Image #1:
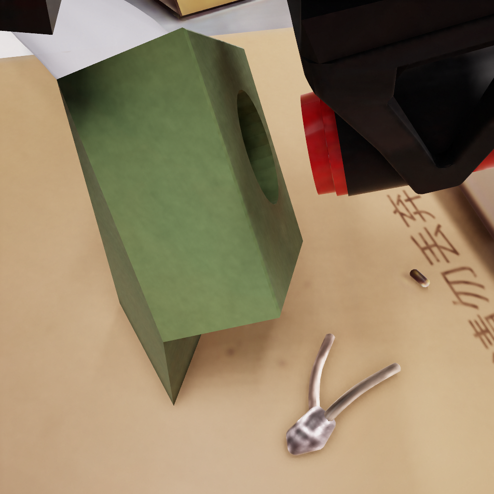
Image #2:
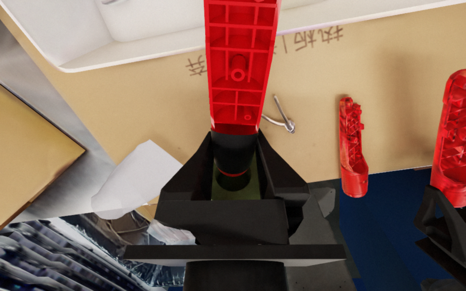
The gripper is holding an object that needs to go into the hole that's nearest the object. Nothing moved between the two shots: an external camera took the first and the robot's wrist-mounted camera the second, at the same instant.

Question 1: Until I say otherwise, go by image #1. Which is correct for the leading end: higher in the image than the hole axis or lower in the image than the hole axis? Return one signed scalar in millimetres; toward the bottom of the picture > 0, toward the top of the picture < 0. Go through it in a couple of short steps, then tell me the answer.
Leading end at (310, 145), hole at (259, 147)
Gap along the axis ≈ 16.6 mm
Pushed straight in, it lands at (265, 159)
Its miss has a component of 12.9 px toward the bottom of the picture
Scale that way ≈ 2.87 px/mm
Offset = 12.9 / 2.87 = 4.5 mm
So: 4.5

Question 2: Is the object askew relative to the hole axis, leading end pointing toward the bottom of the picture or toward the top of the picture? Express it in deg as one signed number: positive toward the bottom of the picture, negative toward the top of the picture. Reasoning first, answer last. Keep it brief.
Leading end at (310, 145)
30 mm back along its center line: (398, 127)
If it were straight, that would be at (397, 118)
The difference has a component of 8.7 px toward the bottom of the picture
At about 3.04 px/mm, that's 8.7 / 3.04 = 2.9 mm
Its rear end leans asin(2.9 / 30) = 6° that way, so its leading end points toward the top of the picture
So: -6

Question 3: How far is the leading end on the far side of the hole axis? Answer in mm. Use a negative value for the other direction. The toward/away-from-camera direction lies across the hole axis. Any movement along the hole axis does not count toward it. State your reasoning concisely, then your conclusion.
Image #1: leading end at (310, 145), hole at (259, 147)
Image #2: leading end at (232, 161), hole at (233, 173)
Let g be the gap along the axis, d the offset away from image #1's camera, and s the offset downward in image #1
s ≈ 4.5 mm
In image #1 it looks 17.1 mm out along the axis: 0.98 g + 0.2 d = 17.1
In image #2 it looks -0.2 mm across the axis (right is positive): -0.72 d + 0.7 s = -0.2
Solving: g = 16.5 mm, d = 4.7 mm
So: 4.7

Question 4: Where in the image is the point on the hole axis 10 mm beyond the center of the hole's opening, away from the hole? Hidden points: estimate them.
(286, 139)

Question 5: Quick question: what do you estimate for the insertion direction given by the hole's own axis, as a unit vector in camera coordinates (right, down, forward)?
[-0.93, 0.24, 0.28]

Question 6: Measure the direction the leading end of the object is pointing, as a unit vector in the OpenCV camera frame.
[-0.96, 0.16, 0.22]

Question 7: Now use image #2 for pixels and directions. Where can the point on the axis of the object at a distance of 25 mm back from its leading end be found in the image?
(233, 148)

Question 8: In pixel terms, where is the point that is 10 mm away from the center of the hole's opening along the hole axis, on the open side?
(233, 169)

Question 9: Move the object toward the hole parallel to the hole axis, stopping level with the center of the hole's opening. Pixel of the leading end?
(232, 168)

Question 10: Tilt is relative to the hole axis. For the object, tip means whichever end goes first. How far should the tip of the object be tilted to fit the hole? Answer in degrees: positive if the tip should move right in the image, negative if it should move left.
+2°

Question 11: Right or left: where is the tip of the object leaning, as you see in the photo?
left

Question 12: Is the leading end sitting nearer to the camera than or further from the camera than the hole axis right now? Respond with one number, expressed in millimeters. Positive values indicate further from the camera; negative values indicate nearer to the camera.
6.4

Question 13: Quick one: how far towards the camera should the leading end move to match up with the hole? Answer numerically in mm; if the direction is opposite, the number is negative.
6.4
